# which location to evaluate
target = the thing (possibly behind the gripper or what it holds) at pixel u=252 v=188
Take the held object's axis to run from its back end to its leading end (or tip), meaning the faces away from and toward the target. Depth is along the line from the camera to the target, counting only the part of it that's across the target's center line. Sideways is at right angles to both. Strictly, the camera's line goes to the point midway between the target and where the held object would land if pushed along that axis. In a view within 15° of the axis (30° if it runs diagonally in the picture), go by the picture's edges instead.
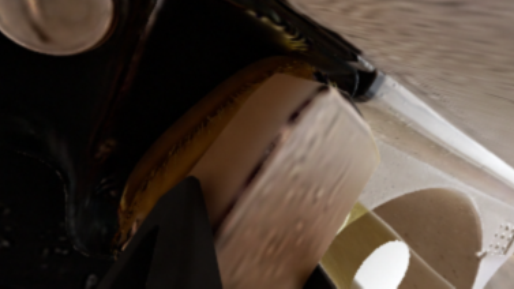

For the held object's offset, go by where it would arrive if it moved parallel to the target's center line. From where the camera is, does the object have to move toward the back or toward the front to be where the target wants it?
back
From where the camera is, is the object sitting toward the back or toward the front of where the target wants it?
front
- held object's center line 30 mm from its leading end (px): [289, 237]
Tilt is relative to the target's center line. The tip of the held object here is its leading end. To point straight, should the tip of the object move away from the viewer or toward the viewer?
toward
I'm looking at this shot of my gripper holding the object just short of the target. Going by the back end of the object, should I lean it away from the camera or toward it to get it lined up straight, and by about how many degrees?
Away from the camera, 2°
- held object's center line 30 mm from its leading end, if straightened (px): [283, 244]
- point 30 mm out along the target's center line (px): [284, 246]
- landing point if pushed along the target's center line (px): [245, 174]
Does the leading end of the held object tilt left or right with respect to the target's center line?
left
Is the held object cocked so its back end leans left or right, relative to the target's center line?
right
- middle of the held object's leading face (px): [249, 181]
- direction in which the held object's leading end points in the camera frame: [-0.44, -0.17, 0.88]
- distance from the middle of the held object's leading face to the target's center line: 8.7 mm
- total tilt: 5 degrees
